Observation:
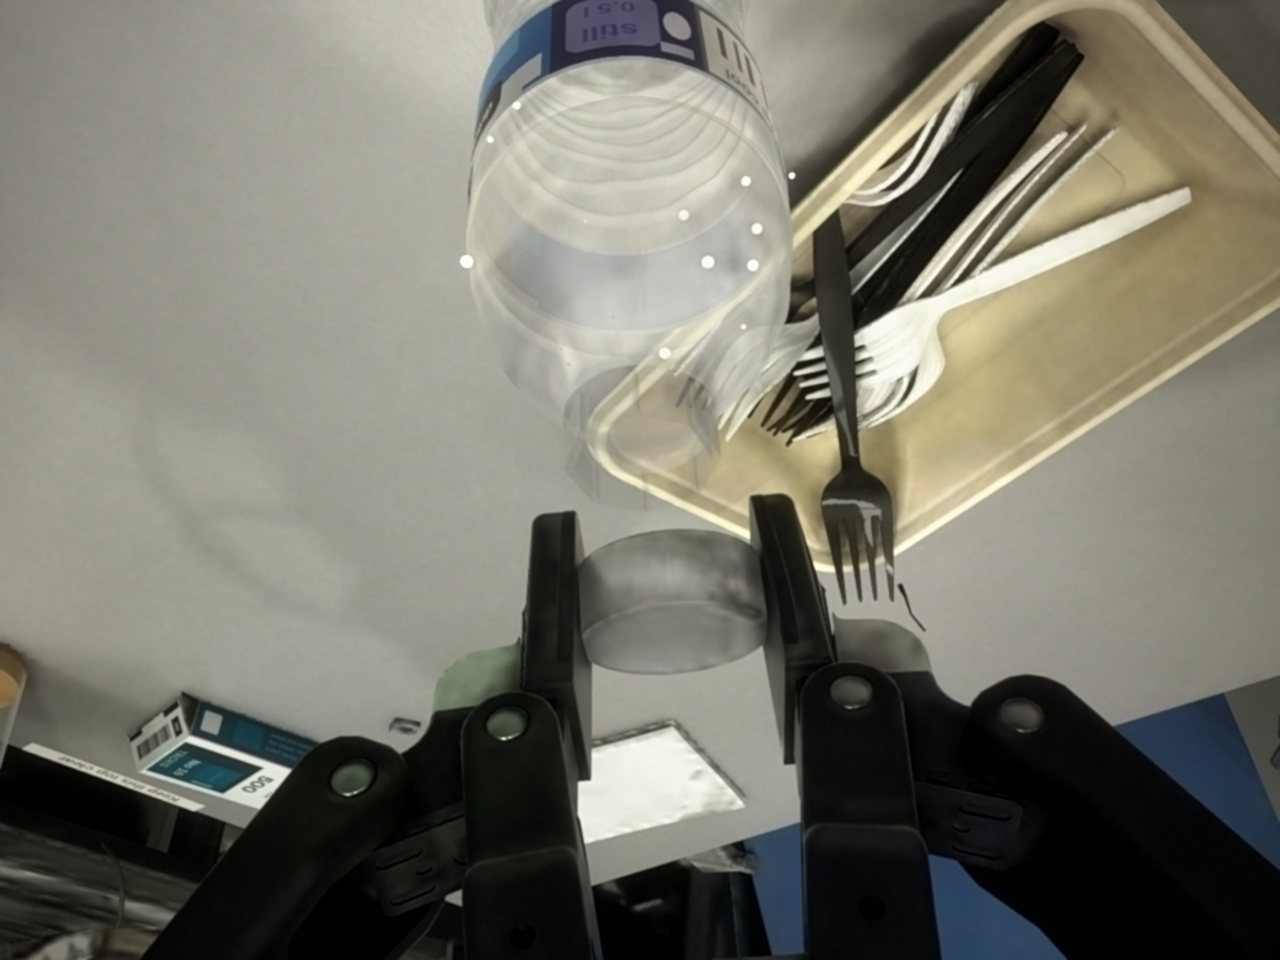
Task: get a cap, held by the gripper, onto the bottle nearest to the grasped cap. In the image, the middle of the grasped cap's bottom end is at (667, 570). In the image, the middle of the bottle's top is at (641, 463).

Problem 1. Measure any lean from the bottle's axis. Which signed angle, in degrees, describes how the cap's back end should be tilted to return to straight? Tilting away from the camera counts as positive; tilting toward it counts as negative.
-10°

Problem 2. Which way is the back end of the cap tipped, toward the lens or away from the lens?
Away from the lens

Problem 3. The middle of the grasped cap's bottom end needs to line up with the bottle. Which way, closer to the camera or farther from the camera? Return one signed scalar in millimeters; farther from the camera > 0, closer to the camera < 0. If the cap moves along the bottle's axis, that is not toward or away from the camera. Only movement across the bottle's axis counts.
-12

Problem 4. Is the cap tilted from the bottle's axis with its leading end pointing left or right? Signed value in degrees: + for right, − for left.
-1
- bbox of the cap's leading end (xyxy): [573, 525, 762, 609]
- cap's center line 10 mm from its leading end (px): (673, 630)
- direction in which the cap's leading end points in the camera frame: [-0.07, -0.86, 0.51]
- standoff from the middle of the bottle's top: 12 mm
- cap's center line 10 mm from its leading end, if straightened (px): (671, 625)
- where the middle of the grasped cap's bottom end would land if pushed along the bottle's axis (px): (663, 512)
